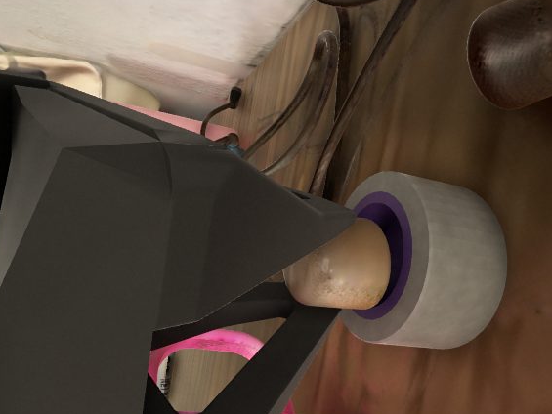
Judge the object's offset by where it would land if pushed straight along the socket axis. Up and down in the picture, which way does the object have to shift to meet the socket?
Up
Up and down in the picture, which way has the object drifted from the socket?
Down
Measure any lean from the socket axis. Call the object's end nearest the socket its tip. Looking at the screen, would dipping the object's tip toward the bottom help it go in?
Yes
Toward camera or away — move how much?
2.2 mm away from the camera.
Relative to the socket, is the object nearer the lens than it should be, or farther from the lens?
Nearer
